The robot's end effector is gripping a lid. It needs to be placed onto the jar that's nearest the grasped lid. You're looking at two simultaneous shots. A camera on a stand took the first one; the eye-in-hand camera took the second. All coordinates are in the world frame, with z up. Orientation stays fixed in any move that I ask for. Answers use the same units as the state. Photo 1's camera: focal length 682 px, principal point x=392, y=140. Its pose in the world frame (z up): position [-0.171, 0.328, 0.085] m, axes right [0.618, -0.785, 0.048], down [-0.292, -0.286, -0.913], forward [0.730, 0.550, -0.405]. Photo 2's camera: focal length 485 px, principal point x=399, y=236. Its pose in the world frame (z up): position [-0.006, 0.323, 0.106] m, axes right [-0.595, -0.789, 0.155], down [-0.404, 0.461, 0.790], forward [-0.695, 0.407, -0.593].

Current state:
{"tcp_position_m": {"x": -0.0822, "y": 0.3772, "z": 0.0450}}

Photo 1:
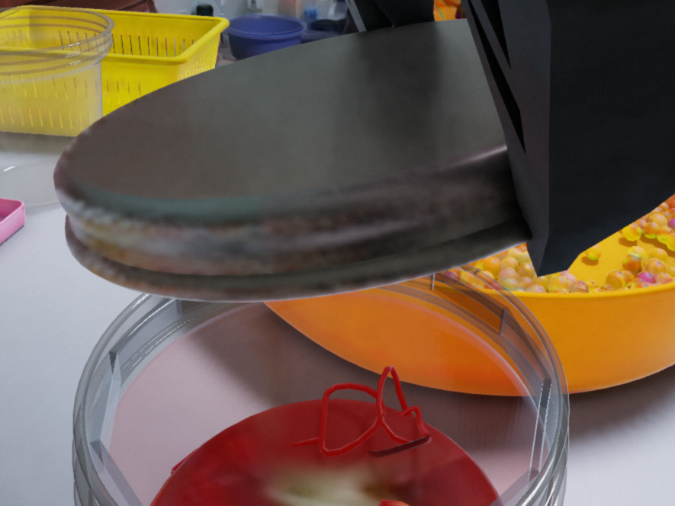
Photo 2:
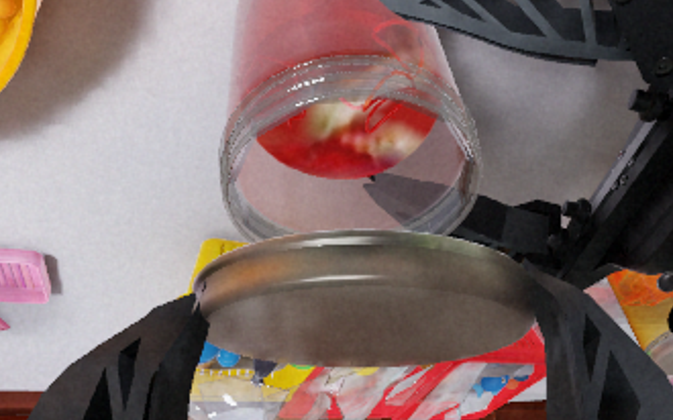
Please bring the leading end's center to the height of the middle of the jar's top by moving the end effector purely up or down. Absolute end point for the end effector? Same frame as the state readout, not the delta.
{"x": -0.0822, "y": 0.3772, "z": 0.0053}
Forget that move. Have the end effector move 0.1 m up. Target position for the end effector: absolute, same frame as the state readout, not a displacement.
{"x": -0.0822, "y": 0.3772, "z": 0.1450}
